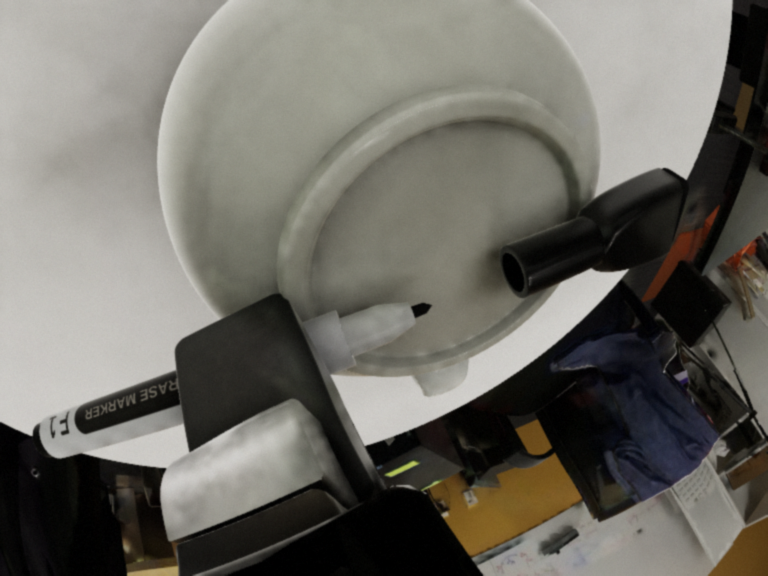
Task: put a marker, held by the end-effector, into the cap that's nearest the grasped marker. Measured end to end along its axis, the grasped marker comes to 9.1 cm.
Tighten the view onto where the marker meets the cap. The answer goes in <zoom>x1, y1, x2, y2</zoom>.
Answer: <zoom>250, 150, 580, 480</zoom>
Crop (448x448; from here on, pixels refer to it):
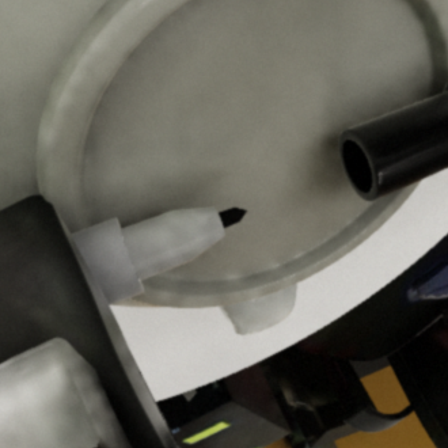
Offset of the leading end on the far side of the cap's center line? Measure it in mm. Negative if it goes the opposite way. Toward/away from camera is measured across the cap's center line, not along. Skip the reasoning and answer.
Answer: 2.5
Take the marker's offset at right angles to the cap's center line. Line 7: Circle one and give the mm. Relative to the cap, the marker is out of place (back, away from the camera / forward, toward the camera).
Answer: Back, away from the camera, 2.5 mm
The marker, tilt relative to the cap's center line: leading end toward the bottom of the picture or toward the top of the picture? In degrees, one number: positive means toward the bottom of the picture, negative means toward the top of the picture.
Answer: 0
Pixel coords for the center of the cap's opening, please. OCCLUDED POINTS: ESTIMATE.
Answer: (357, 166)
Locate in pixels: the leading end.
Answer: (247, 210)
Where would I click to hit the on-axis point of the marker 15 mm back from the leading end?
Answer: (137, 252)
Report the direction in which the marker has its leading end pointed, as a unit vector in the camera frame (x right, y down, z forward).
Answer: [0.93, -0.34, 0.11]
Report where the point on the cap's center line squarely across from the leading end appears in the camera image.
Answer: (251, 208)
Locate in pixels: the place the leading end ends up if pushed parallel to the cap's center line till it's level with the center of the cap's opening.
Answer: (350, 169)
